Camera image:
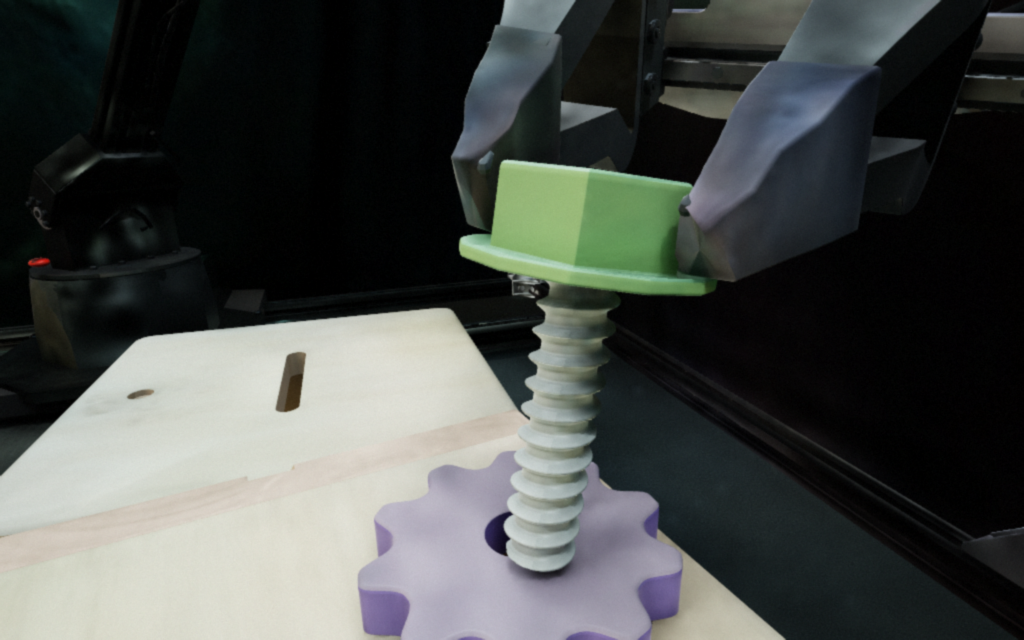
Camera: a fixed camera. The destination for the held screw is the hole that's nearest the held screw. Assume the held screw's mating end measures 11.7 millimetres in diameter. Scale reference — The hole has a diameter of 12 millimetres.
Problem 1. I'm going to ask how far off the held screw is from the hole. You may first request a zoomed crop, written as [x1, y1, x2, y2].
[400, 230, 810, 640]
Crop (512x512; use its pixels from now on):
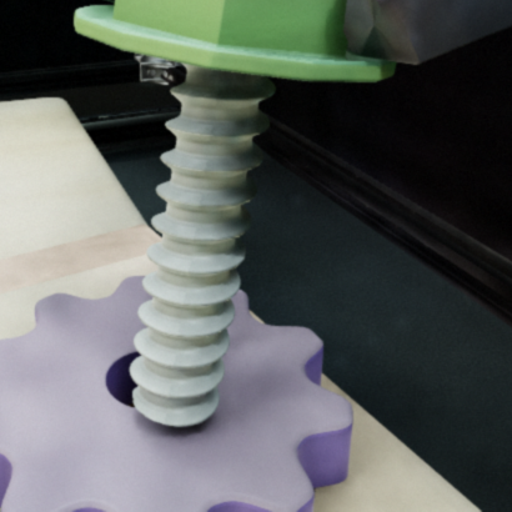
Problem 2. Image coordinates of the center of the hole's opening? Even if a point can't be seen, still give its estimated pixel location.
[150, 377]
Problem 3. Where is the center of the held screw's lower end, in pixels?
[173, 404]
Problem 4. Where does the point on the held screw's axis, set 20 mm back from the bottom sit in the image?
[197, 259]
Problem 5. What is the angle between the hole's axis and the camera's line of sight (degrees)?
52
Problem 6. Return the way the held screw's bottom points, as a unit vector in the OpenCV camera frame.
[-0.13, 0.96, 0.23]
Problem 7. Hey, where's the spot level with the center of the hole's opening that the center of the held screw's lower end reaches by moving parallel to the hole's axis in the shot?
[174, 412]
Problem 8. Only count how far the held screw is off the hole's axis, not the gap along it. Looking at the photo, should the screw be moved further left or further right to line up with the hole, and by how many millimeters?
Further left, 3.1 mm
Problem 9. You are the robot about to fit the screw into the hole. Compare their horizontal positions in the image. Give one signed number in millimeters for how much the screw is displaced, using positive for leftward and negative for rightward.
-3.1 mm
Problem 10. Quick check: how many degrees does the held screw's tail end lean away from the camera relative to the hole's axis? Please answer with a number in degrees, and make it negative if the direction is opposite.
5
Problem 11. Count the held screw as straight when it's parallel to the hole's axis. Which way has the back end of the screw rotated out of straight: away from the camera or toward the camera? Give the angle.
Away from the camera, 5°
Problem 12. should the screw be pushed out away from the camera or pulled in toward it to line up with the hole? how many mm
pushed out away from the camera, 6.8 mm
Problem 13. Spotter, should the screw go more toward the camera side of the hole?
No
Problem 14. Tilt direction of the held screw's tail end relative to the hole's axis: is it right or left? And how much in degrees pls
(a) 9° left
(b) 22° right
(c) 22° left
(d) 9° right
d
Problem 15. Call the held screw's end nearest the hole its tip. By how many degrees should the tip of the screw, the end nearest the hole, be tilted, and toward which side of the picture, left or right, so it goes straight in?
9° to the right
